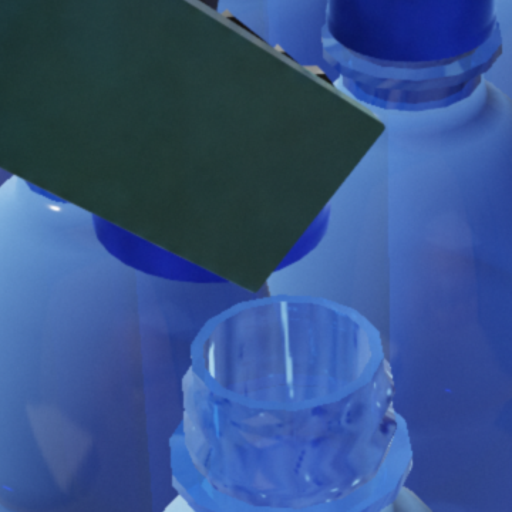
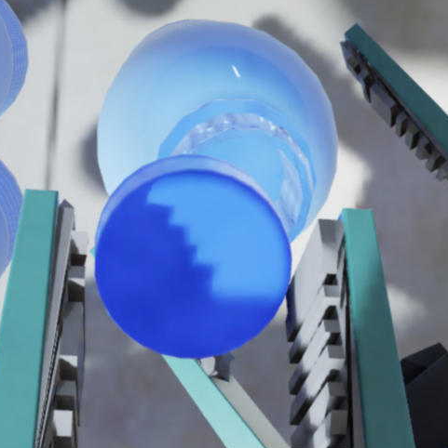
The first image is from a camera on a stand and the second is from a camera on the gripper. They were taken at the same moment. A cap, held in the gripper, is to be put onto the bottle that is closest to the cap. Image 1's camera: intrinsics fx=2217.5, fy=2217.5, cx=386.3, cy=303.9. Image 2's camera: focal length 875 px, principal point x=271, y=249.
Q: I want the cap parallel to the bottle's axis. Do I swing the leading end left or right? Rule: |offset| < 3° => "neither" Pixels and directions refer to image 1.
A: neither
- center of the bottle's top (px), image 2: x=243, y=197
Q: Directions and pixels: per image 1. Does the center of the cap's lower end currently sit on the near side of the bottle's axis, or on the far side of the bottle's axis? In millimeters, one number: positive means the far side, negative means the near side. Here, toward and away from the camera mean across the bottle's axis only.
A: 6.6
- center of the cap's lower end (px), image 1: x=212, y=214
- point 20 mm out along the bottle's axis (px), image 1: x=282, y=216
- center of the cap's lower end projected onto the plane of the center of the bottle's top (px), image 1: x=218, y=322
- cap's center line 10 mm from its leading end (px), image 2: x=194, y=263
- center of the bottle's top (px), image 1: x=287, y=350
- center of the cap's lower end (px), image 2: x=190, y=246
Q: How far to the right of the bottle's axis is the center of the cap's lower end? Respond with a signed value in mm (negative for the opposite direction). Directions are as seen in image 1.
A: -8.5
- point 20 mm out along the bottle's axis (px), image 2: x=255, y=223
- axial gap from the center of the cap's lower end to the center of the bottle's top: 16.5 mm
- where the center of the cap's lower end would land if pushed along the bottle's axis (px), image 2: x=186, y=222
